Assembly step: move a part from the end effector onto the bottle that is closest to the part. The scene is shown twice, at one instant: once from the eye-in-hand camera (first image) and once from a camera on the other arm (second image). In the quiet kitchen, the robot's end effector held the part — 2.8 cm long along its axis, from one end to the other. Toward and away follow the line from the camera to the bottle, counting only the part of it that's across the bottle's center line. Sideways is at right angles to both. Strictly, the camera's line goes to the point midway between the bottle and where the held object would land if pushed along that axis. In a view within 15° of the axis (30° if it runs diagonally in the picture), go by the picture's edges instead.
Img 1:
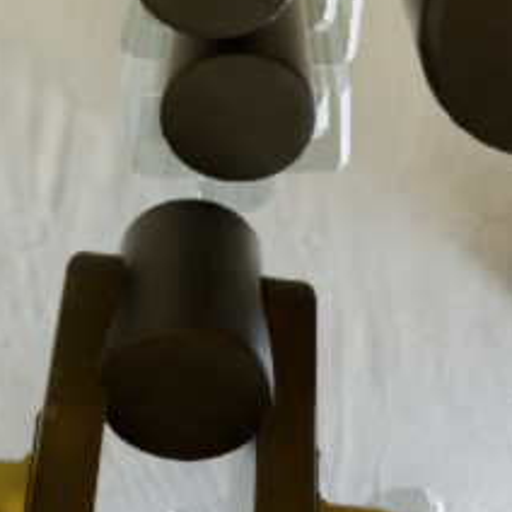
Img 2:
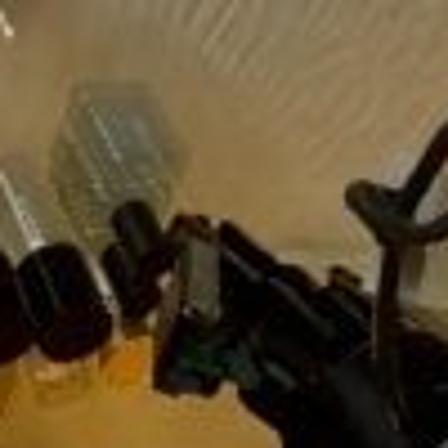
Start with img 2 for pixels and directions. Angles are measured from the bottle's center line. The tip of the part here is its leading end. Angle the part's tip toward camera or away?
away

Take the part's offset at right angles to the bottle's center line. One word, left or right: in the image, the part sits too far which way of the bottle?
right

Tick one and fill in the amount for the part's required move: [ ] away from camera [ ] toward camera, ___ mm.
Toward camera, 4.7 mm

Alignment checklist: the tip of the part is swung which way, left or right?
right

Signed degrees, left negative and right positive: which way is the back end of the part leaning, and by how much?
-8°
